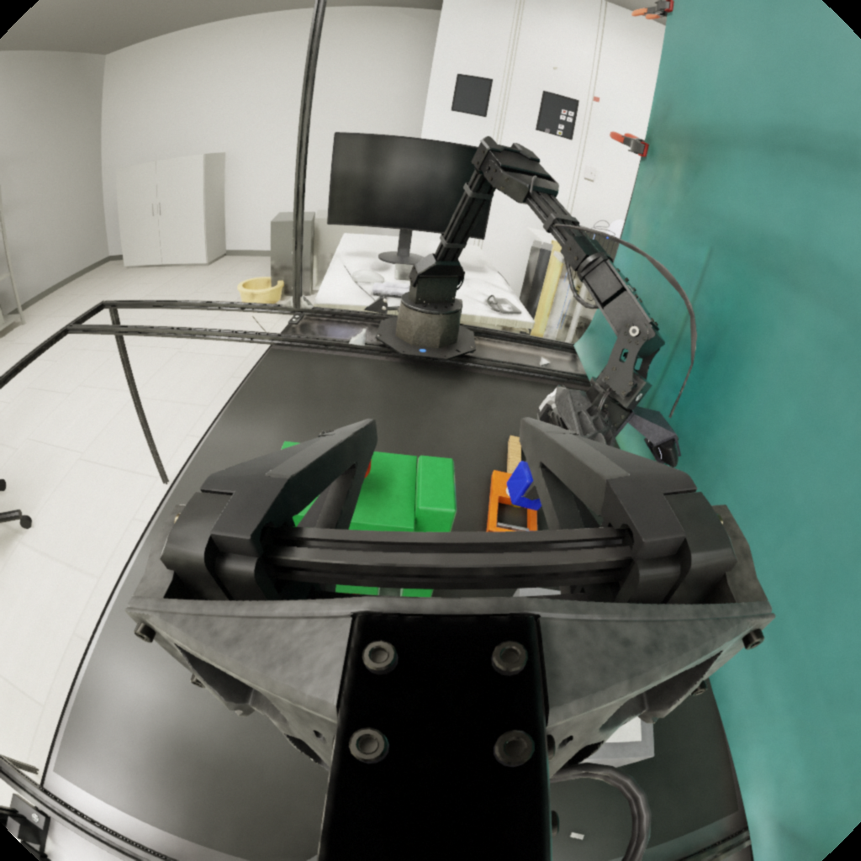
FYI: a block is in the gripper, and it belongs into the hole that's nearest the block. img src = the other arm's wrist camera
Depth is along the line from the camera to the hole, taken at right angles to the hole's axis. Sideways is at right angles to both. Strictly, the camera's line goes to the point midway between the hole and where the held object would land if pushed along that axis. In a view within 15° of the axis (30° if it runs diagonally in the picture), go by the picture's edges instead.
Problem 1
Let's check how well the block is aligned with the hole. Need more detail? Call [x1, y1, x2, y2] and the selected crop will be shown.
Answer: [470, 470, 570, 570]
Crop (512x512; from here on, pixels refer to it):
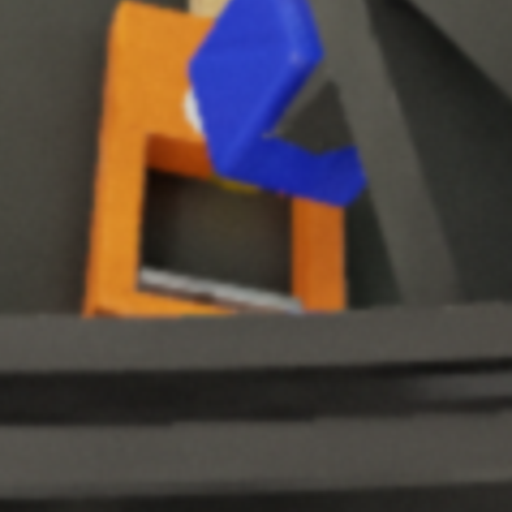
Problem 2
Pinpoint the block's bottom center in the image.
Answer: (263, 141)
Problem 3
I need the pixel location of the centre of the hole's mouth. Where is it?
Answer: (226, 224)
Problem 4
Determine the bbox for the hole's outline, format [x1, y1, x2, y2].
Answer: [134, 129, 310, 325]
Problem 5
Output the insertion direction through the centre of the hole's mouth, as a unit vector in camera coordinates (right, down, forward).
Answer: [-0.14, 0.78, 0.61]
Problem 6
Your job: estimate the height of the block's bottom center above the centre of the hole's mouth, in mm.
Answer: 31.1 mm
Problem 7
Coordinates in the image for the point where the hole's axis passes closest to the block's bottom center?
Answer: (261, 142)
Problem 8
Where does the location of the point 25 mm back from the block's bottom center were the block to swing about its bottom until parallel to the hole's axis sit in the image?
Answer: (293, 69)
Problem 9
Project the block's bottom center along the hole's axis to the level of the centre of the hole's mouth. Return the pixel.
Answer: (227, 223)
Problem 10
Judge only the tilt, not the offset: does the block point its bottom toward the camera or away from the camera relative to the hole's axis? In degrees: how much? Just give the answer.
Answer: Toward, 11°
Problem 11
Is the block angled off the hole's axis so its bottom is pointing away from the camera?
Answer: No
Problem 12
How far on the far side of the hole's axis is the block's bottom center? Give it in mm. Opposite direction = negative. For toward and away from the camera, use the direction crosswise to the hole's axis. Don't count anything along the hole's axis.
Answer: 0.4
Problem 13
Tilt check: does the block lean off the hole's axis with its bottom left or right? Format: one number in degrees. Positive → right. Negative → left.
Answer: -10
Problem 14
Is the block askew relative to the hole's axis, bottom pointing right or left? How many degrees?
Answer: Left, 10°
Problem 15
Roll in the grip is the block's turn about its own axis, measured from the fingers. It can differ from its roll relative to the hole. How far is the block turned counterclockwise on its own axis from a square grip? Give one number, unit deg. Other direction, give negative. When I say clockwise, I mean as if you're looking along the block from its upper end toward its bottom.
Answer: 10
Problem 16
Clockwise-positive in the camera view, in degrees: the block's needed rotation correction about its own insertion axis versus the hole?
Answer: 10°
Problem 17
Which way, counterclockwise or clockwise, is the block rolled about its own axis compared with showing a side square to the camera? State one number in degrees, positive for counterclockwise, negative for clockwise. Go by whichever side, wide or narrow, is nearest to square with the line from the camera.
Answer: 34
